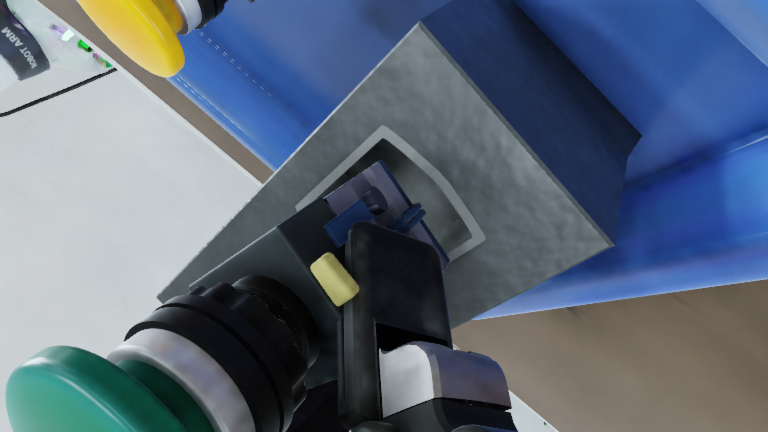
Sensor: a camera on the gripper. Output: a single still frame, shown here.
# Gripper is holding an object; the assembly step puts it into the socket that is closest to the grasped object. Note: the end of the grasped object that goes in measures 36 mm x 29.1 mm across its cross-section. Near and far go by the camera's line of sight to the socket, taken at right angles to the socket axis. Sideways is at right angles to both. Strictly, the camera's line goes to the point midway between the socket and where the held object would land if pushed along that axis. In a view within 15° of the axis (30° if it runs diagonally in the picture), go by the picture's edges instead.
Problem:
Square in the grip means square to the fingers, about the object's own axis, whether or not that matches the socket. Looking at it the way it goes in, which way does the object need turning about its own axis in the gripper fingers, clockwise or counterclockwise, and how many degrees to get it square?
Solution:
7.4° counterclockwise
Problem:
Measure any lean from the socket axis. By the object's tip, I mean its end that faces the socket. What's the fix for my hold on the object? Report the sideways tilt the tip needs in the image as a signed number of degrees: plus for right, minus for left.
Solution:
-5.8°
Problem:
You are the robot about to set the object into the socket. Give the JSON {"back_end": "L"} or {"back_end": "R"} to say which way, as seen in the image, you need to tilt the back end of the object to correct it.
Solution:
{"back_end": "R"}
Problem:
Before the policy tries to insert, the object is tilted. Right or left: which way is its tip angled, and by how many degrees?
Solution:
Right, 5.8 degrees
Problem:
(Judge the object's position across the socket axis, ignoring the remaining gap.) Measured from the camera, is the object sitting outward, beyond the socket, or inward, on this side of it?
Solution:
Inward
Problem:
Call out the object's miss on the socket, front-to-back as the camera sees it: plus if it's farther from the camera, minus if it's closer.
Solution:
-5.0 mm
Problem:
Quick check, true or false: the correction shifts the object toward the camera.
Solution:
False
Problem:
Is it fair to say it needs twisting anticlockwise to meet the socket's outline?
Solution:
Yes
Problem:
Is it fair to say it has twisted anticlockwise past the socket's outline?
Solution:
No
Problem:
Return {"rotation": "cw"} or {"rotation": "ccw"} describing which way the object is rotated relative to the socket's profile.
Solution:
{"rotation": "cw"}
